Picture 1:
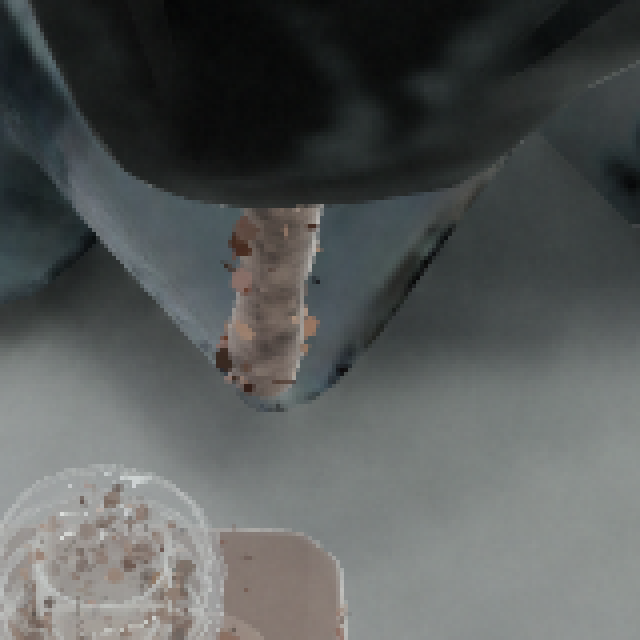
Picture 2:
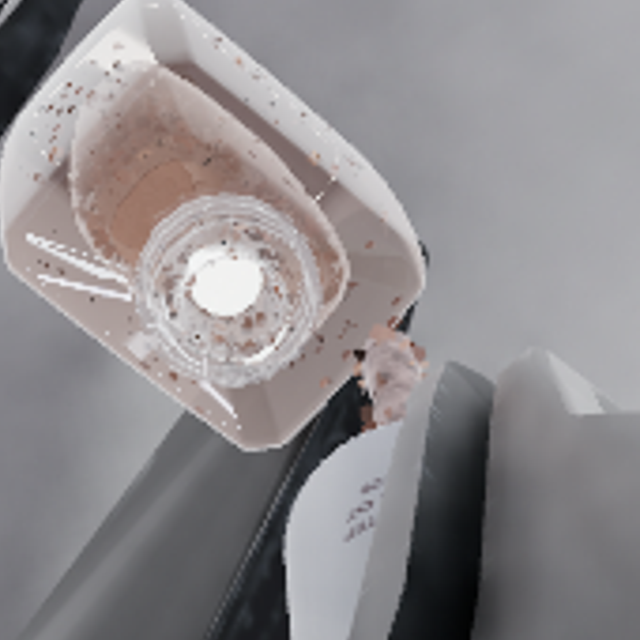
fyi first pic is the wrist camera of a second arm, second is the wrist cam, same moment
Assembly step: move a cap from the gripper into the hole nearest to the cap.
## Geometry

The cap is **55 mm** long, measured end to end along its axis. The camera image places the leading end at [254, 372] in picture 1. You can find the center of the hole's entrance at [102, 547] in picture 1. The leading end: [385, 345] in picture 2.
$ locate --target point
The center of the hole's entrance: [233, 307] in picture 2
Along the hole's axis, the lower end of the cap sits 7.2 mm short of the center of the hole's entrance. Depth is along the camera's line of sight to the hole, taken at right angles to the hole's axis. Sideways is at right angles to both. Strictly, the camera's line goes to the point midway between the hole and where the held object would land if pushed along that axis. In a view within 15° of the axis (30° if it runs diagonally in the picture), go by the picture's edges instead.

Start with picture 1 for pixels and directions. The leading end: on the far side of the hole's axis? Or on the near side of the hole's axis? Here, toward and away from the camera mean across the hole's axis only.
Far side
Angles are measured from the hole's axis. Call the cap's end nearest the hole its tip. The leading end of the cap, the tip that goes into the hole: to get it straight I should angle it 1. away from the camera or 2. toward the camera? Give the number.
2
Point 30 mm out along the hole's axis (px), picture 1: [97, 77]
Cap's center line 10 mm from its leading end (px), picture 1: [269, 249]
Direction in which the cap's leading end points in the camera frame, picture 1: [-0.01, 0.46, 0.89]
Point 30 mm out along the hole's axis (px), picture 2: [292, 464]
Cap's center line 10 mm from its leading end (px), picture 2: [398, 413]
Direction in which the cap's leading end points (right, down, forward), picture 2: [-0.19, -0.36, 0.92]
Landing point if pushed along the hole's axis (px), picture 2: [367, 313]
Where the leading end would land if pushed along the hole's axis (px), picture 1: [247, 467]
